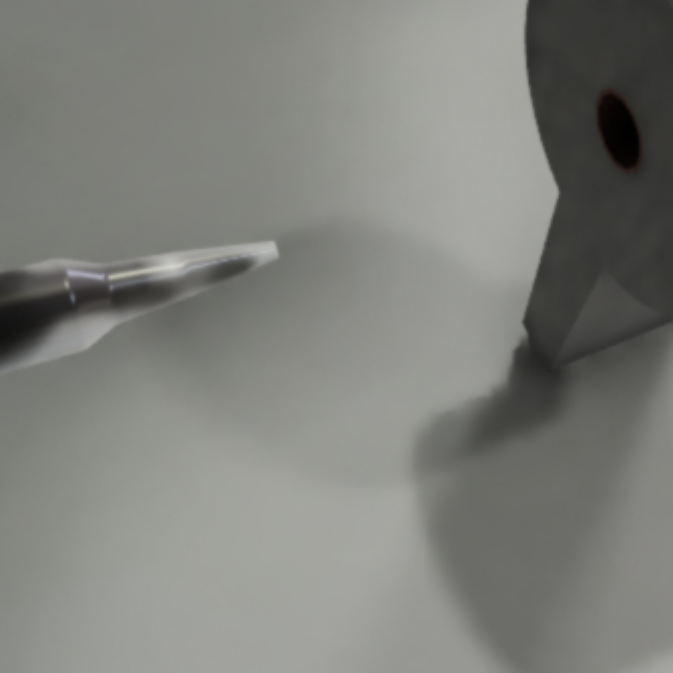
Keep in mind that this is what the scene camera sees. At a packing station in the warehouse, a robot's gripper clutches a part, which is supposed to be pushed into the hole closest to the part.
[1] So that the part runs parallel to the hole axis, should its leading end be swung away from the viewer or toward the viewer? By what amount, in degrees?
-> Toward, 1.7°

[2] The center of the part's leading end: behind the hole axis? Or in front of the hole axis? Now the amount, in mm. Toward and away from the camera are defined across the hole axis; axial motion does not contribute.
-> In front, 0.3 mm

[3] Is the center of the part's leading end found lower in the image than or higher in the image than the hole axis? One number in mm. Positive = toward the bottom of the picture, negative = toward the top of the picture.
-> 0.2

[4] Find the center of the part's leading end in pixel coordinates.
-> [275, 249]

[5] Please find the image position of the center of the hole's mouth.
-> [618, 131]

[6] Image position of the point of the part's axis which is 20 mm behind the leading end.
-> [37, 313]

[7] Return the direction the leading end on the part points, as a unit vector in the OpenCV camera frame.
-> [0.88, -0.27, 0.39]

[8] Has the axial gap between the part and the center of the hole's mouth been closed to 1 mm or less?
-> No

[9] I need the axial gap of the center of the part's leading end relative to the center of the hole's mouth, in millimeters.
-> 35.0 mm

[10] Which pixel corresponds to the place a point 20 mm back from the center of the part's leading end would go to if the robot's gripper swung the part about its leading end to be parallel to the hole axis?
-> [41, 328]

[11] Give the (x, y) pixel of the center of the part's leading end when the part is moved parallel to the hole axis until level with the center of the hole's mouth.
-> [620, 133]
